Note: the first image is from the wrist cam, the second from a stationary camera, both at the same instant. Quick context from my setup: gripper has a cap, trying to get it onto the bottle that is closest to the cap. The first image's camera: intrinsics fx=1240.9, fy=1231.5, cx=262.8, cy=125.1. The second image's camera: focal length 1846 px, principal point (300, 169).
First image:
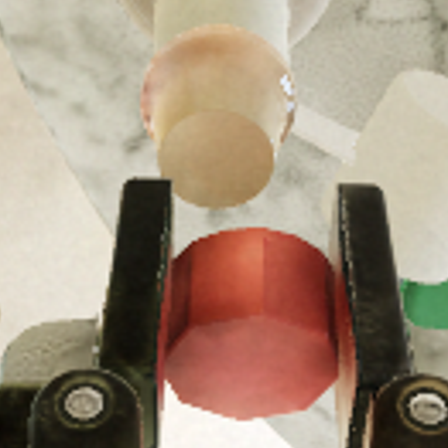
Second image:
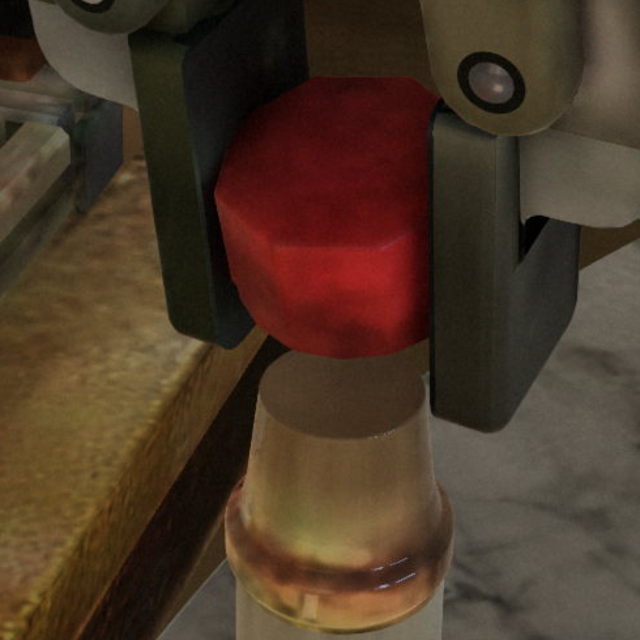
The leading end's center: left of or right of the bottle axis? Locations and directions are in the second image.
right

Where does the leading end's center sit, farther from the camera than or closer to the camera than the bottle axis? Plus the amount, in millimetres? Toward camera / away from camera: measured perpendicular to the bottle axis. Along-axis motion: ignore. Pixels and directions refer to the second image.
9 mm closer

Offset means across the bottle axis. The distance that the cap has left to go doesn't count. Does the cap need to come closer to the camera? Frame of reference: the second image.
No.

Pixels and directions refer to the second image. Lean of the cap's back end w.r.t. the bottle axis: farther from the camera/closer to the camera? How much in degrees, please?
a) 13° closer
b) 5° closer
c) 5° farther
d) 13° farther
a

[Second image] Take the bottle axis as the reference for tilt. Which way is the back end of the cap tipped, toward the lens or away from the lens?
Toward the lens
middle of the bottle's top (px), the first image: (216, 161)
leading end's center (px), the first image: (250, 285)
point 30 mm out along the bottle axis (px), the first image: (211, 274)
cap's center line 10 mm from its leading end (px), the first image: (250, 342)
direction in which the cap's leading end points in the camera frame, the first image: [0.00, -0.68, 0.73]
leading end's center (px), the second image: (360, 264)
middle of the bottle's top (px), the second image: (342, 387)
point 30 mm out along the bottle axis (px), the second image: (346, 146)
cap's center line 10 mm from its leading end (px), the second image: (350, 191)
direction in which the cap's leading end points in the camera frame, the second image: [0.12, 0.72, 0.68]
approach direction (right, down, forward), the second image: [0.00, 0.87, 0.50]
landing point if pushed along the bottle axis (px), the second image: (356, 440)
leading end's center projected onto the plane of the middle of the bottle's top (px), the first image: (250, 203)

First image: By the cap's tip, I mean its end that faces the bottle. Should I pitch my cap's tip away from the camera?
Yes.

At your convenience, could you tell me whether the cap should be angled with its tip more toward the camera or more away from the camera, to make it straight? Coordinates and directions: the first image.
Away
